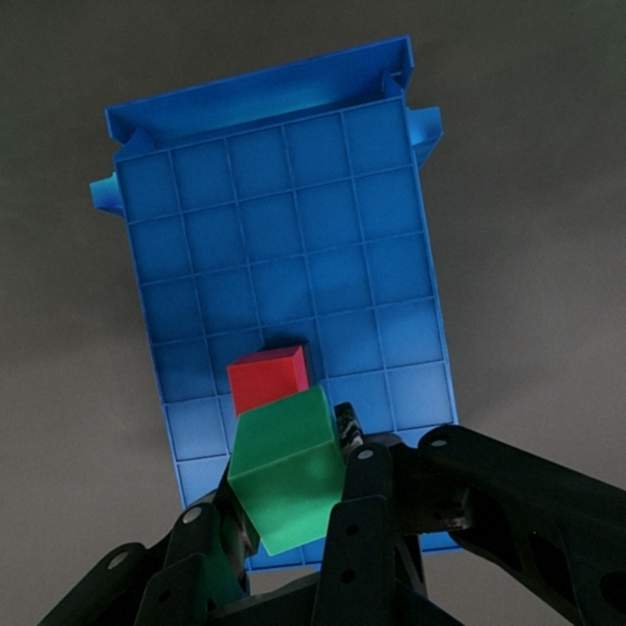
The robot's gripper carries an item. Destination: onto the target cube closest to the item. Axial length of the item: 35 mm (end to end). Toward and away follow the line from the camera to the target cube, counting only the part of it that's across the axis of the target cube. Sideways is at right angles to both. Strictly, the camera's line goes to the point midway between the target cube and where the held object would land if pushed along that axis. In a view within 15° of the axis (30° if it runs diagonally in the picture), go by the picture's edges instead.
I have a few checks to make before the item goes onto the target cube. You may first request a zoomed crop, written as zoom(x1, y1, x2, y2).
zoom(150, 310, 450, 610)
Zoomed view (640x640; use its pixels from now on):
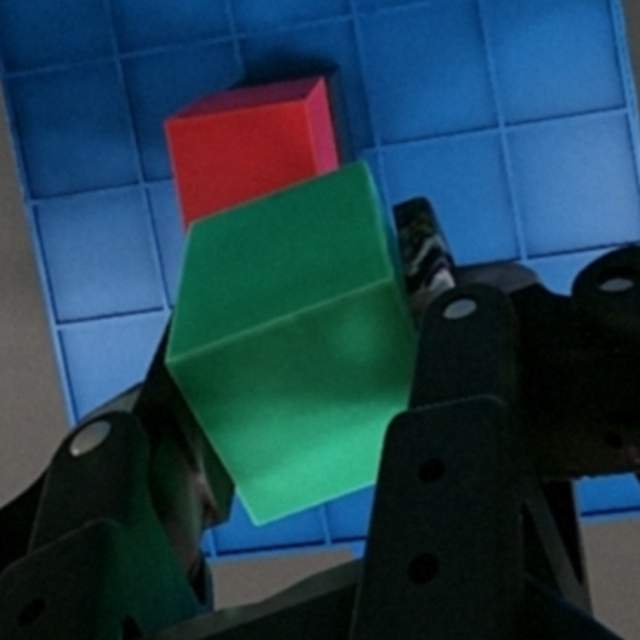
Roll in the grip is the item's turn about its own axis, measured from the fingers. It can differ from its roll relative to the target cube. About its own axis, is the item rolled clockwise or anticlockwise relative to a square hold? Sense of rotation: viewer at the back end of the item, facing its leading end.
Clockwise
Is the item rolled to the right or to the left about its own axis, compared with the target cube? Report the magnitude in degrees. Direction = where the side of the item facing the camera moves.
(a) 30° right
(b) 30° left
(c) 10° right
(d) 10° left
d
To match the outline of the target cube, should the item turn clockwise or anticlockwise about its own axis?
Clockwise
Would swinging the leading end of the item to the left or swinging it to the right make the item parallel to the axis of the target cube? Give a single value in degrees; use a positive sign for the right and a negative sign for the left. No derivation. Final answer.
15
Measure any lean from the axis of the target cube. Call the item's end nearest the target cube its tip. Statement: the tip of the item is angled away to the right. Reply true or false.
false
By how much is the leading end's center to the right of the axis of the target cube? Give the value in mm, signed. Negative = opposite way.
19.8
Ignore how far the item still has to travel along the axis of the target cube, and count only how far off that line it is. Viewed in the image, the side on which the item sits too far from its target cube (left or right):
Right
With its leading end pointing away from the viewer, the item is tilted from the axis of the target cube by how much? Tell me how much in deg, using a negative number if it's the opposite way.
-8
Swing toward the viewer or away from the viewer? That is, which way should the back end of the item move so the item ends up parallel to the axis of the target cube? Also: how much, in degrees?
Toward, 8°
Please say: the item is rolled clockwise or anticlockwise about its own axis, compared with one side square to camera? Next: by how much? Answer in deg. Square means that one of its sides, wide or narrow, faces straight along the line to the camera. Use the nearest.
Anticlockwise, 17°
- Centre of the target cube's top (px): (247, 181)
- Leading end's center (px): (309, 262)
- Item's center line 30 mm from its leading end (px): (319, 384)
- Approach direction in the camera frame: [0.08, -0.06, 0.99]
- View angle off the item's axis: 36°
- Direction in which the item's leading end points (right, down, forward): [-0.10, -0.30, 0.95]
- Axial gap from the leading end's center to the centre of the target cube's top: 31.7 mm
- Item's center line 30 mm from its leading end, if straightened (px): (283, 342)
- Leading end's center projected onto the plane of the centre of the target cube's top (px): (327, 208)
